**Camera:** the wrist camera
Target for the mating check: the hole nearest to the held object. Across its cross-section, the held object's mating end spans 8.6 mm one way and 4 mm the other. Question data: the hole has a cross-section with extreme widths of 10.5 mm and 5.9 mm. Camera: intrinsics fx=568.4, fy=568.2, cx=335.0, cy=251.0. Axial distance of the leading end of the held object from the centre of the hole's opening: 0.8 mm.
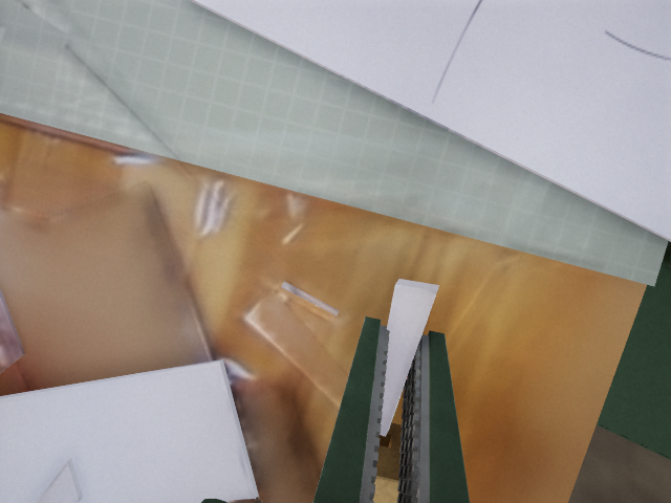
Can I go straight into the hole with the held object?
No. Roll the held object 13.8 degrees counterclockwise, as seen from its back end. Shift the held object 3 mm towards the camera. Then push it straight in.
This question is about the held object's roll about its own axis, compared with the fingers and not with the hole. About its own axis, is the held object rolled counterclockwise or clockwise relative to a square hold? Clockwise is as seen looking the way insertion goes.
clockwise
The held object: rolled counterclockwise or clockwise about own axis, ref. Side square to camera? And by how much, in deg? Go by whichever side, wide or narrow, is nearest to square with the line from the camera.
6.9 degrees clockwise
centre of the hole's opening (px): (375, 437)
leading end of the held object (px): (377, 430)
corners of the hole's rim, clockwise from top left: (360, 427), (391, 434), (391, 448), (358, 440)
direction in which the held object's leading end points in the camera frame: [-0.16, 0.88, 0.44]
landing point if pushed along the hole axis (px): (377, 432)
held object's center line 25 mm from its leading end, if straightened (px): (394, 370)
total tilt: 1.0 degrees
